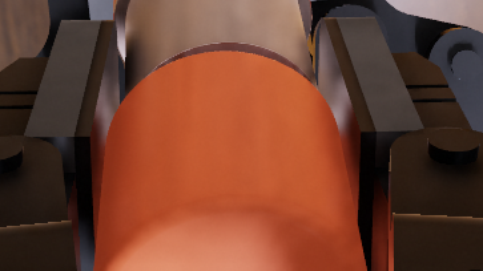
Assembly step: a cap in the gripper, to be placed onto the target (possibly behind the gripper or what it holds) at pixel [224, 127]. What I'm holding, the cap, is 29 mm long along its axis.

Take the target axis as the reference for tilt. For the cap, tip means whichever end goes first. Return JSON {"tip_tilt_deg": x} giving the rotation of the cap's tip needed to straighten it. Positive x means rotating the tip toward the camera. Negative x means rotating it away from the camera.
{"tip_tilt_deg": 5.1}

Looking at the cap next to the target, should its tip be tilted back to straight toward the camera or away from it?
Its tip should be tilted back toward the camera.

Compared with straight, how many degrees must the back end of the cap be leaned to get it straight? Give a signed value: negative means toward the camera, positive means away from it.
+5.1°

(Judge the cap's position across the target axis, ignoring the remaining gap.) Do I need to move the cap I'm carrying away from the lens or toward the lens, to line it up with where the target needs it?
I need to move it away from the lens.

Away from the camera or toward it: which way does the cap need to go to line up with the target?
away

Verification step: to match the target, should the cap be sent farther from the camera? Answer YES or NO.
YES
